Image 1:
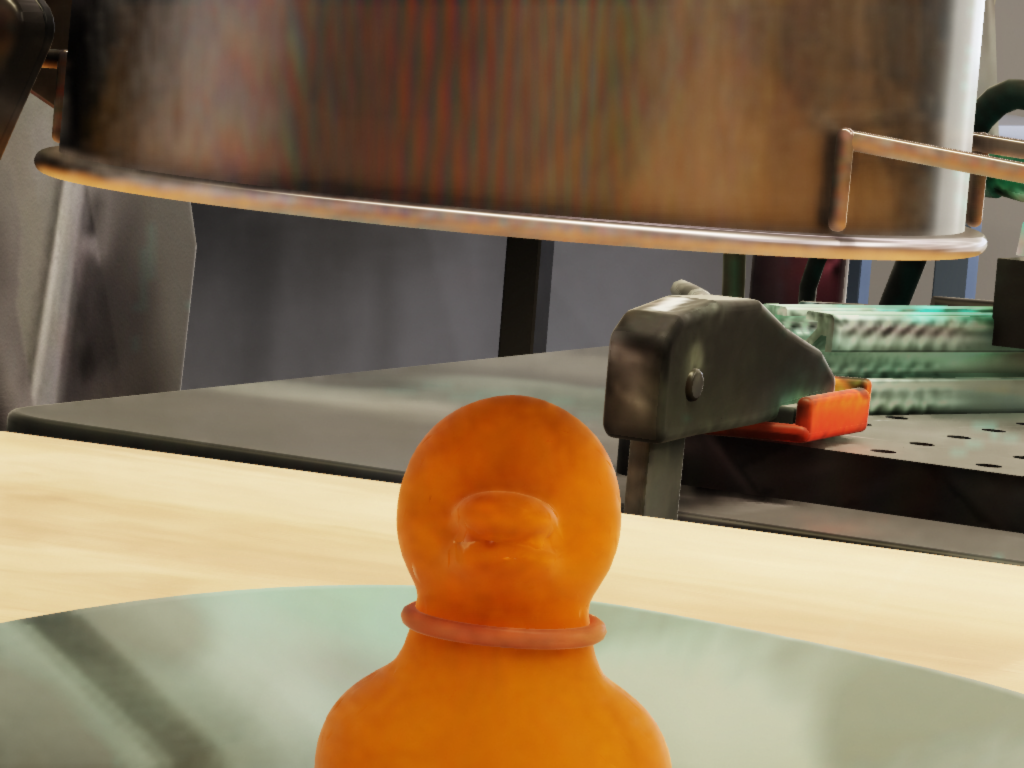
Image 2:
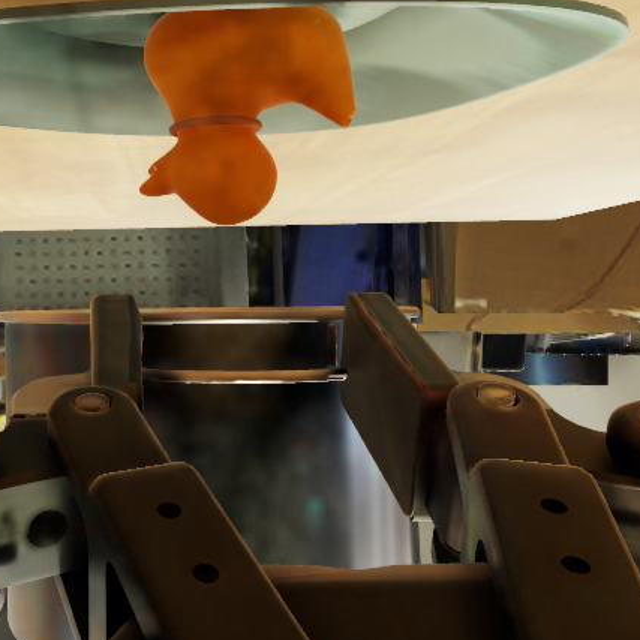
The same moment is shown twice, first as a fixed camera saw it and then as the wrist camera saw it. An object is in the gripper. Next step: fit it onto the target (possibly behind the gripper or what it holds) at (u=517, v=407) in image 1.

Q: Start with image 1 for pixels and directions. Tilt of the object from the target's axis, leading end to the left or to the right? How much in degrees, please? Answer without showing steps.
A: 0 degrees
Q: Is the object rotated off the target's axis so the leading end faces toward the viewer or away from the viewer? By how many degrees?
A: 0 degrees
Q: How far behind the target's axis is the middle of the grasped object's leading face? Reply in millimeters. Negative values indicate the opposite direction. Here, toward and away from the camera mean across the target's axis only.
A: -7
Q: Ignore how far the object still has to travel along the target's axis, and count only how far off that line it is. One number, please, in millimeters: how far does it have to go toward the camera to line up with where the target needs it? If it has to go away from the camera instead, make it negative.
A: -7 mm
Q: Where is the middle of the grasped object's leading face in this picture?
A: (509,211)
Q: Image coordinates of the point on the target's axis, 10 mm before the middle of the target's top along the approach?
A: (524,311)
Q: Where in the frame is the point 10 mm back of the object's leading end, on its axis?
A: (518,113)
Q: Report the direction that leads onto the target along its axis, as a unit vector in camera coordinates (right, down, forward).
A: [-0.08, 0.99, 0.09]
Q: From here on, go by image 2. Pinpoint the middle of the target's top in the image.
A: (228,219)
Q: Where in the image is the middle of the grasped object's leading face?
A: (200,308)
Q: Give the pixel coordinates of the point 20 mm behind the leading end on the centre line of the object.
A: (203,396)
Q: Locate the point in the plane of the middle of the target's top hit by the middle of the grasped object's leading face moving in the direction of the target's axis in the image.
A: (198,220)
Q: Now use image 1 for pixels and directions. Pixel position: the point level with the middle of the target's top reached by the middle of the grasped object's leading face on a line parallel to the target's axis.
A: (493,411)
